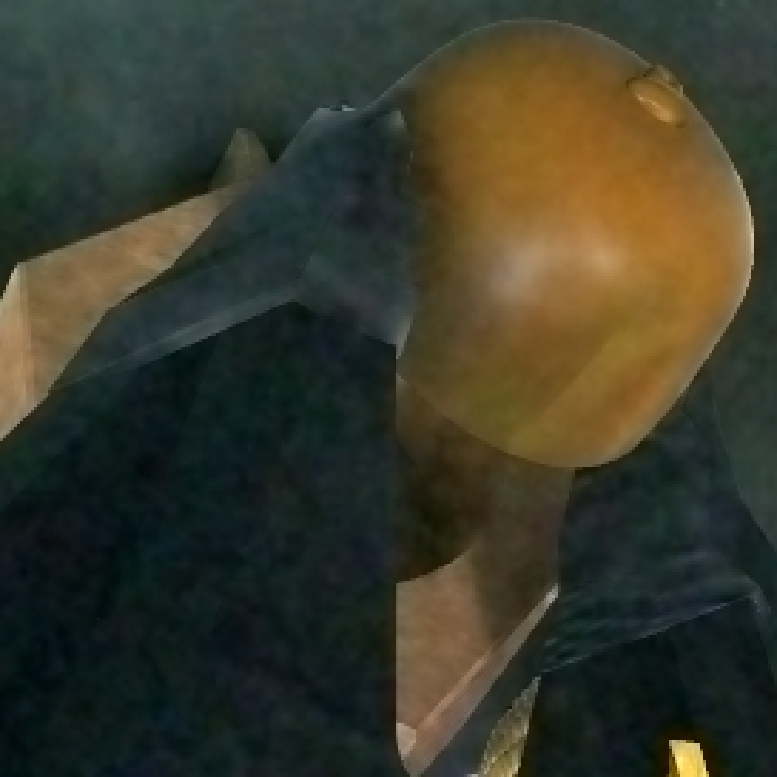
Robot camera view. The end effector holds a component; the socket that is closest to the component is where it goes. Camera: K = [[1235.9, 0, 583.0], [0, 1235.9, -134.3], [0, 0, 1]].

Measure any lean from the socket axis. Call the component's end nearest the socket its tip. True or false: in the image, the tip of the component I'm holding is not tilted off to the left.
False
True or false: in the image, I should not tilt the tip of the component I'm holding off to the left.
True
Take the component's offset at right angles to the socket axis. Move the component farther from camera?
Yes
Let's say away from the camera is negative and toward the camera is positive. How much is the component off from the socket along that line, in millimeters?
+8.9 mm
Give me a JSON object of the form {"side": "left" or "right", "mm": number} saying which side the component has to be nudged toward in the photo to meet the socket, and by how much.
{"side": "left", "mm": 9.4}
